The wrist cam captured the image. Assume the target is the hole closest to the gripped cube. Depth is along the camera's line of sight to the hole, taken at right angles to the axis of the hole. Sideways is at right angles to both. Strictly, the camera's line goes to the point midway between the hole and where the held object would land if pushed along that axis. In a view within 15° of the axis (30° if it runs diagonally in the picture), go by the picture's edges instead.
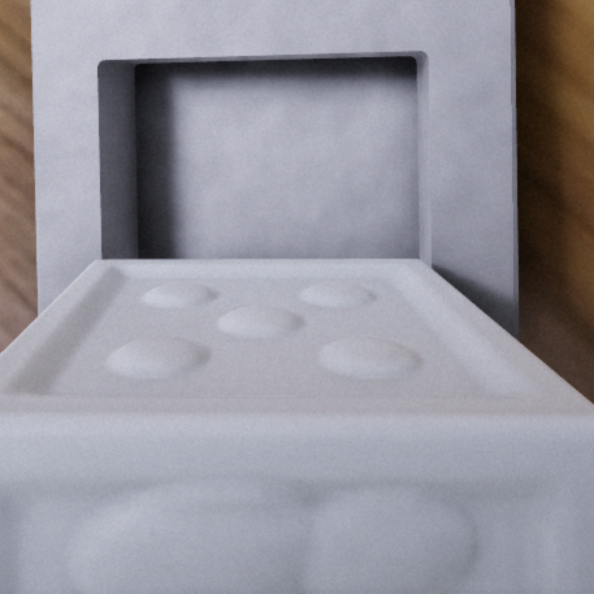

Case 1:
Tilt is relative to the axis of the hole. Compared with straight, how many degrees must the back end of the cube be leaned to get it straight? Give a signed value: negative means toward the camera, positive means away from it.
+6°
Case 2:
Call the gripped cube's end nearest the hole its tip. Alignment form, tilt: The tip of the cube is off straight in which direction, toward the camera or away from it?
The tip is off straight by 6° away from the camera.
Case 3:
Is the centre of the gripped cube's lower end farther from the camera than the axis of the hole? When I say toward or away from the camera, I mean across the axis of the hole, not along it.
Yes
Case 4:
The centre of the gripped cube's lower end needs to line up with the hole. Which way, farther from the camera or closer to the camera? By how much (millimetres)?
Closer, 28.6 mm
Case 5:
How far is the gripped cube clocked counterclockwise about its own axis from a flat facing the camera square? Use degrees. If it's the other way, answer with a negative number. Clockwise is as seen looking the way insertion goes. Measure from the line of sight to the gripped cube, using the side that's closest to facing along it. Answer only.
-2
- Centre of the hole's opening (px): (257, 222)
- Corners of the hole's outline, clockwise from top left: (97, 60), (428, 50), (433, 401), (104, 376)
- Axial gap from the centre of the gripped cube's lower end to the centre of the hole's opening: 7.2 mm
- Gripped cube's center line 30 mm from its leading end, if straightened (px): (218, 567)
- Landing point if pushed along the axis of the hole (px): (264, 403)
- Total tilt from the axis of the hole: 10 degrees
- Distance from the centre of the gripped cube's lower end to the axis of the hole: 31.2 mm
